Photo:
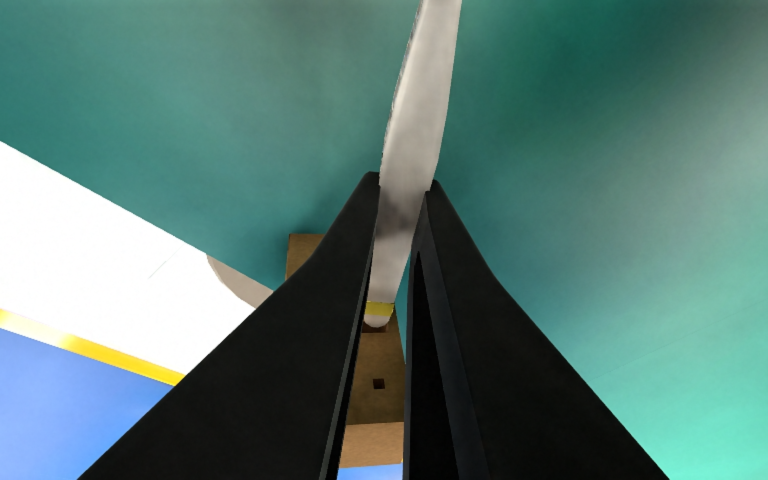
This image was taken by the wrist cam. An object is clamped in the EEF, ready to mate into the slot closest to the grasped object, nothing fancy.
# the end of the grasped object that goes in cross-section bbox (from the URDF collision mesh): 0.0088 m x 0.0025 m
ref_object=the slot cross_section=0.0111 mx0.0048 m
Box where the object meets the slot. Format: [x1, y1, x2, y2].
[310, 230, 430, 350]
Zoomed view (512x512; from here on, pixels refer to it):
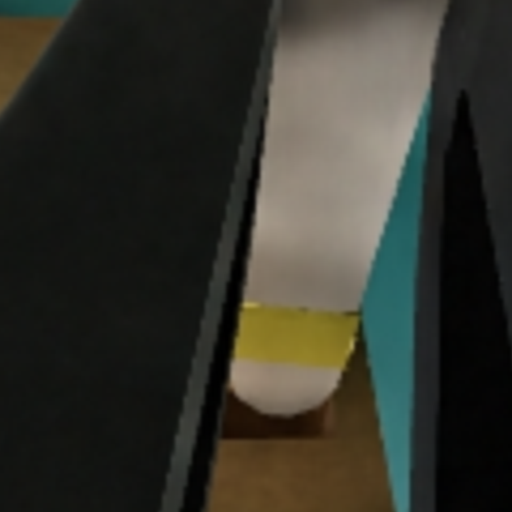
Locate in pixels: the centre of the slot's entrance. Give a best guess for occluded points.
x=265, y=413
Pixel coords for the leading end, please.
x=278, y=402
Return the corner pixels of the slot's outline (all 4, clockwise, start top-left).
x=193, y=390, x=331, y=388, x=338, y=437, x=197, y=440
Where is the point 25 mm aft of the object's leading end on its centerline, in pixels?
x=304, y=254
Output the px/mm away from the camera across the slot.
10.3
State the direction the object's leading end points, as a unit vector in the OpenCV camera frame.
[-0.09, 0.56, 0.82]
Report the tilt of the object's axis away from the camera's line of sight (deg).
23 degrees
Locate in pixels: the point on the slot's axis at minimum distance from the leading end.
x=267, y=402
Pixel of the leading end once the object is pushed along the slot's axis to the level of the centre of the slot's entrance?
x=276, y=414
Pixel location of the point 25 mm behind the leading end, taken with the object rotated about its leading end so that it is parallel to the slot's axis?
x=317, y=176
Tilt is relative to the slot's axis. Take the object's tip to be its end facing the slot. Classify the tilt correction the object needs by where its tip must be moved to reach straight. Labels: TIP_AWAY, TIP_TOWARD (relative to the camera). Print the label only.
TIP_TOWARD
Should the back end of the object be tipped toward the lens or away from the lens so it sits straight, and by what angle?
Away from the lens, 15°
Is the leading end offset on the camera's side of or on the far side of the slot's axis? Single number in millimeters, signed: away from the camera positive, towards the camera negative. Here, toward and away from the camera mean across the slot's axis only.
0
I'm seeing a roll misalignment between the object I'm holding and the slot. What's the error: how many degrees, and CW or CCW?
9° CW
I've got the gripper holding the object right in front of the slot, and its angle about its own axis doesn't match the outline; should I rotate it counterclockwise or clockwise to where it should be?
Rotate it 9° counterclockwise.
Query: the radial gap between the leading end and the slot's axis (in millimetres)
1 mm
